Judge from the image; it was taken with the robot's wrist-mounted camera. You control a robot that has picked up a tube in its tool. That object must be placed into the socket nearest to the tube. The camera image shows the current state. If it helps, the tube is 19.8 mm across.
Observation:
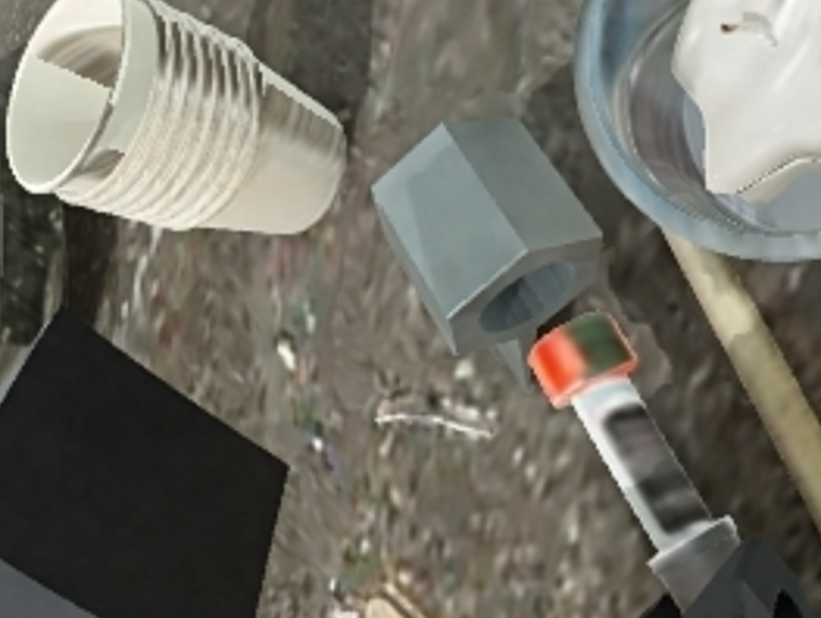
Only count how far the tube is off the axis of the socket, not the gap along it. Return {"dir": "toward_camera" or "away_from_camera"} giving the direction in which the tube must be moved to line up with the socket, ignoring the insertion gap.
{"dir": "toward_camera"}

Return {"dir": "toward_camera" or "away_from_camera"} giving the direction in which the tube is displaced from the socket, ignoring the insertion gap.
{"dir": "away_from_camera"}

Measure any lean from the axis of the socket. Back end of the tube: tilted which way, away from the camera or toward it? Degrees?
Away from the camera, 5°

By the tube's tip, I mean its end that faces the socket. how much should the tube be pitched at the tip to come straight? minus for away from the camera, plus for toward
-5°

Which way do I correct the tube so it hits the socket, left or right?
left

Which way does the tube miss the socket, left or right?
right

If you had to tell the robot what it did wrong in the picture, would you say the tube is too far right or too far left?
I'd say it's too far right.

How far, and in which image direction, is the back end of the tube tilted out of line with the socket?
4° to the left

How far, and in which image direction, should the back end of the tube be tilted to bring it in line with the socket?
4° to the right
